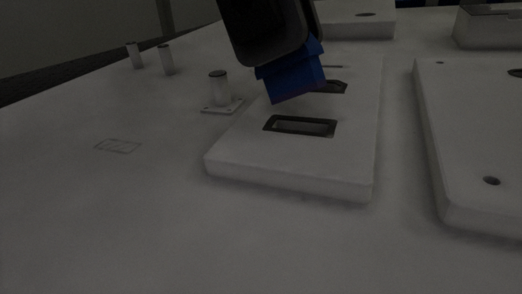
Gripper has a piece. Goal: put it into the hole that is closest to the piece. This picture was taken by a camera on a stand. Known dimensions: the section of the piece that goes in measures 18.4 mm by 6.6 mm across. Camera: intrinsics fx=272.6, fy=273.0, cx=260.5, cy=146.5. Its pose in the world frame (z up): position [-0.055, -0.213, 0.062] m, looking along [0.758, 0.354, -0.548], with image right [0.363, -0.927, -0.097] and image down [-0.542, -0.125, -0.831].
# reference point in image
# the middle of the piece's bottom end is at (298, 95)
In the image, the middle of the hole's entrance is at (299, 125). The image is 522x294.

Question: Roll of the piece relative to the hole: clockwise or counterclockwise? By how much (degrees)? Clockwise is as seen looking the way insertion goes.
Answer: Clockwise, 13°
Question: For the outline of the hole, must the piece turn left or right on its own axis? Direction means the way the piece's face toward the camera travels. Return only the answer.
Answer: Right
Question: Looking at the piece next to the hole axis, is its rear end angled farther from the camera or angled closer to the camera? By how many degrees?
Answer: Farther, 23°
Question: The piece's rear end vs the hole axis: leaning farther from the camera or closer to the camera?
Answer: Farther
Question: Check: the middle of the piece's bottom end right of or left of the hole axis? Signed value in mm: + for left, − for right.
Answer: 0
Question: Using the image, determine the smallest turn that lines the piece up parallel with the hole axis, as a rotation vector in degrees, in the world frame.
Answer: [23, -17, 0]
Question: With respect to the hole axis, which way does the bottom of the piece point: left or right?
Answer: Right
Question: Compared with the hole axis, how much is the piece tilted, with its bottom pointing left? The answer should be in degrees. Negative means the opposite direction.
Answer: -17
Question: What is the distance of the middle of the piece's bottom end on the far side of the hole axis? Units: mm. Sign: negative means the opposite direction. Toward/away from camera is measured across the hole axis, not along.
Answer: 0
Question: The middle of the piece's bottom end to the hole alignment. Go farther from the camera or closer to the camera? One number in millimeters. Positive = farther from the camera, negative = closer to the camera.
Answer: 0
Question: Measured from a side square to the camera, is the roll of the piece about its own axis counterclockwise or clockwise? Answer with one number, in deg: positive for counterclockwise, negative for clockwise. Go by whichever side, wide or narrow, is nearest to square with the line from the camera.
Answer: -31
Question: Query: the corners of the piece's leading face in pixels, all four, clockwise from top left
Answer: (271, 105), (282, 101), (327, 85), (318, 88)
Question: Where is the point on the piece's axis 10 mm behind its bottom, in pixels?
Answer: (288, 66)
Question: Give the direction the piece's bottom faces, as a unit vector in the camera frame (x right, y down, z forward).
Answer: [0.34, 0.93, 0.13]
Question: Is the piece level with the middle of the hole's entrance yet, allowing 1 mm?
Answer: No
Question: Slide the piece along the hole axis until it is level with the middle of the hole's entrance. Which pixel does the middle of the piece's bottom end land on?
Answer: (299, 125)
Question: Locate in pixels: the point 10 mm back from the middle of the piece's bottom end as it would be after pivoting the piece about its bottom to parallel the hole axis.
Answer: (297, 65)
